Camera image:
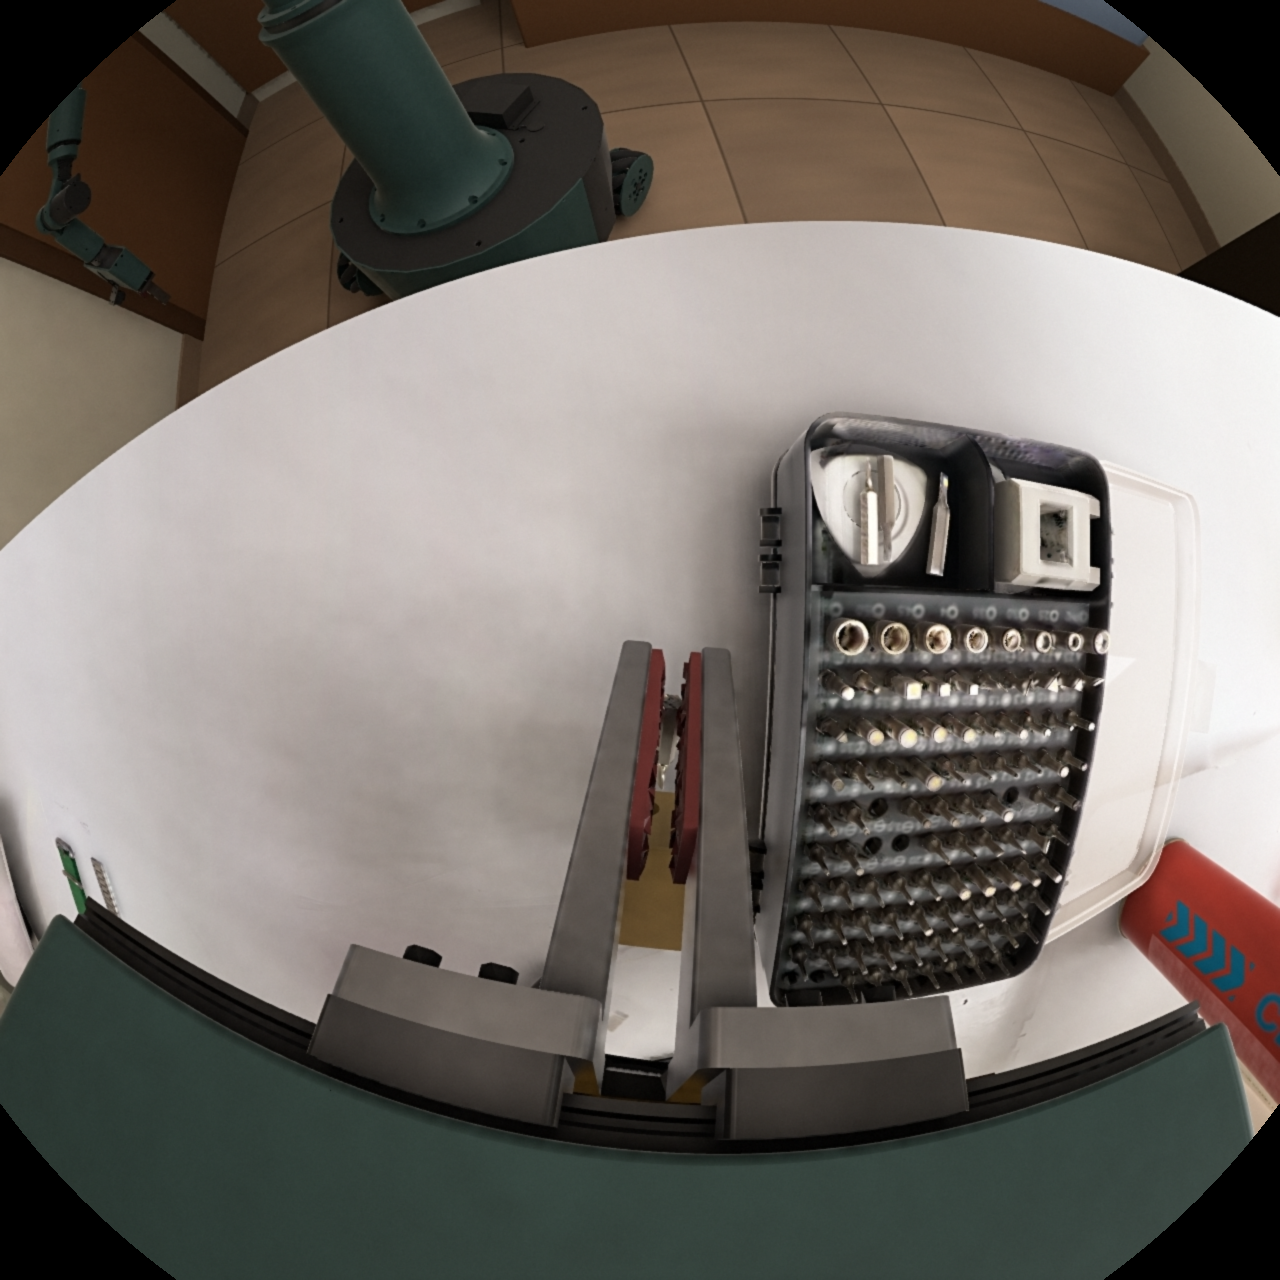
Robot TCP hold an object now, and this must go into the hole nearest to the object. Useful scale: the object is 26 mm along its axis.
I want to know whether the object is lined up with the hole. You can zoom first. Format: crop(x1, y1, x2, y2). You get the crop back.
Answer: crop(560, 660, 750, 850)
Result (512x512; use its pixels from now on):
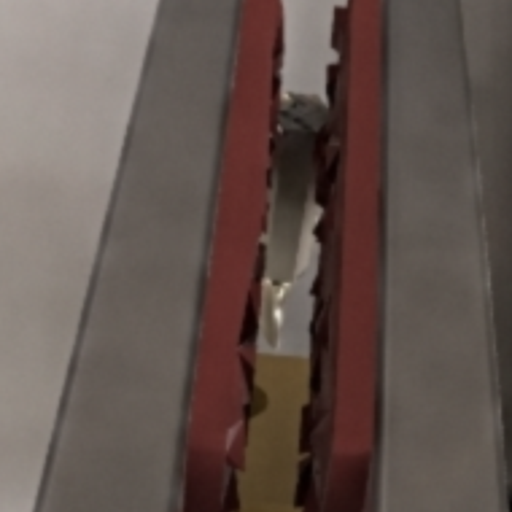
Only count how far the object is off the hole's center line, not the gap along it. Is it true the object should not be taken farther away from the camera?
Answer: Yes
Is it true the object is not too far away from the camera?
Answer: No
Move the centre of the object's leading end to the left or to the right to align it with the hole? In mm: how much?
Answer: left, 2.4 mm
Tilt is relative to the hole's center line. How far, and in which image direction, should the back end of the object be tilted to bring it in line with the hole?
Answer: 3° to the left
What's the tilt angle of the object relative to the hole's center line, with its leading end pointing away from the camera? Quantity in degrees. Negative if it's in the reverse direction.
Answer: 14
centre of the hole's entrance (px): (237,400)
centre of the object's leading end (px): (268,337)
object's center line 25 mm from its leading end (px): (300,118)
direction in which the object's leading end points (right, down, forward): [-0.07, 0.81, 0.58]
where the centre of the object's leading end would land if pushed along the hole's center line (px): (266,386)
